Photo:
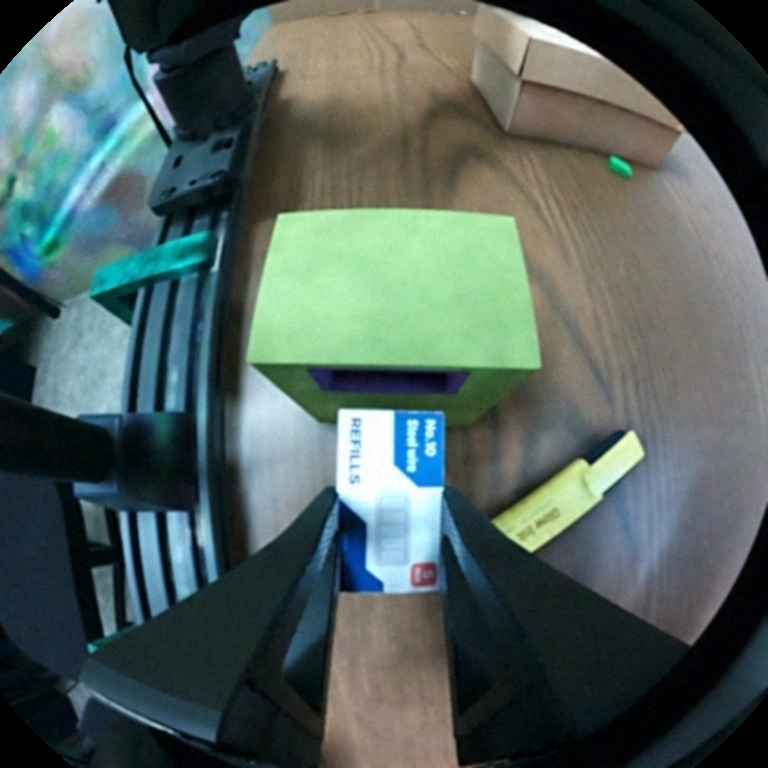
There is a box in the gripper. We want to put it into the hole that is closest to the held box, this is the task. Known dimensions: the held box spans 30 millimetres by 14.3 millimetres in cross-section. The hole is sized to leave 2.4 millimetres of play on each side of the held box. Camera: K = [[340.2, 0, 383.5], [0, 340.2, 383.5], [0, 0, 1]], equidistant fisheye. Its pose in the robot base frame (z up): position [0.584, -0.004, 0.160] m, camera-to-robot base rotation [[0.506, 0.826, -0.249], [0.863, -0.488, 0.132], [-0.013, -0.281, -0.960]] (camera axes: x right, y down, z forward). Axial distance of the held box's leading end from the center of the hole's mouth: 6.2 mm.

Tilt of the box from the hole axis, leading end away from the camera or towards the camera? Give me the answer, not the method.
towards
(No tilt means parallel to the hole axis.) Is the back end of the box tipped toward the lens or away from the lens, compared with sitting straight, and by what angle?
Away from the lens, 3.3°
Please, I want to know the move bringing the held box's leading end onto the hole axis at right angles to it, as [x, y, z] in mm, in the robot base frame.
[-0.3, -0.5, 12.8]
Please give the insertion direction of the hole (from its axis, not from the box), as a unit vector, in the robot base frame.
[-0.85, 0.53, 0.00]
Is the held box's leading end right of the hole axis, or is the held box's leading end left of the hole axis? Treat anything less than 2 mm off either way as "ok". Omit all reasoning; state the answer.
ok
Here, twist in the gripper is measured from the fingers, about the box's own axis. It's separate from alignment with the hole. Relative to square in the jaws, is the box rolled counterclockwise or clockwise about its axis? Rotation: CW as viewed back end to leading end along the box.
clockwise
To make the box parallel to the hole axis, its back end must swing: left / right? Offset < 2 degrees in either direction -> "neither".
neither
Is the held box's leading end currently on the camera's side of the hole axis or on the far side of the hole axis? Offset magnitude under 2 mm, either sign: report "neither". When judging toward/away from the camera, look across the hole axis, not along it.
far side
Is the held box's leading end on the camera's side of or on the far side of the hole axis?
far side
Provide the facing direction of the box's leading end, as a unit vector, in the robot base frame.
[-0.85, 0.52, 0.06]
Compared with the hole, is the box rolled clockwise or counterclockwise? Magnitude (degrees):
6.0 degrees clockwise
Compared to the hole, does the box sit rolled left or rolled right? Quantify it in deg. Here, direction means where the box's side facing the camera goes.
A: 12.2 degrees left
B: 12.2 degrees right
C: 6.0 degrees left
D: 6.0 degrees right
D
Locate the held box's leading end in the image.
(390, 414)
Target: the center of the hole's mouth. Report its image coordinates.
(388, 382)
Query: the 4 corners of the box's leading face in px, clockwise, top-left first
(339, 409), (444, 411), (433, 418), (341, 415)
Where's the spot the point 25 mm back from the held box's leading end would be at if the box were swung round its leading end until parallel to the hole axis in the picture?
(387, 497)
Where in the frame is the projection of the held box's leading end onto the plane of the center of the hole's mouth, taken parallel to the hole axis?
(390, 394)
